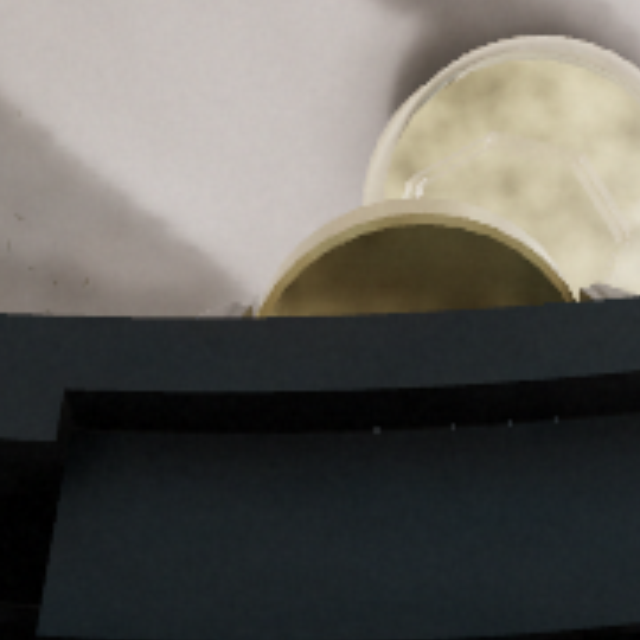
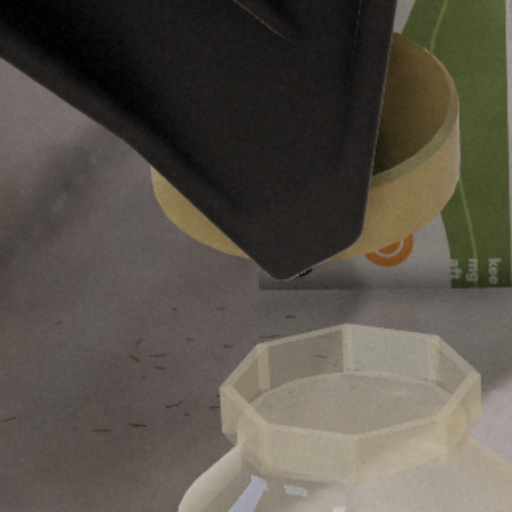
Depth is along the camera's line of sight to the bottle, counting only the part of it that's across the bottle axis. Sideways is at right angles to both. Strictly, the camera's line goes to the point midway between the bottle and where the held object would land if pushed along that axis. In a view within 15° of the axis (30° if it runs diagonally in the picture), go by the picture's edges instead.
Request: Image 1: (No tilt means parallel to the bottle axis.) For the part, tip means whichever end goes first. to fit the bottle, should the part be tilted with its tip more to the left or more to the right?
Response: right
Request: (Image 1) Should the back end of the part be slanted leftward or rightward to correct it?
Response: It should be slanted leftward.
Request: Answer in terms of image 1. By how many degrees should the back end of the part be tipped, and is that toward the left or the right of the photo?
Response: 10°, toward the left.
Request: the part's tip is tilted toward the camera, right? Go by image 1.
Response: no
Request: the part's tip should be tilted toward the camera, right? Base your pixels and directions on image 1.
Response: yes
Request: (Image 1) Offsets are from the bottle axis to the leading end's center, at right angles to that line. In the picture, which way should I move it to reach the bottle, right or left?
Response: right
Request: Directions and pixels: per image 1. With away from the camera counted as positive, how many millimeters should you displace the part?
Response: -8 mm
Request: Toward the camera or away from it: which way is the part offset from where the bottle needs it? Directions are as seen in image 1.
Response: Away
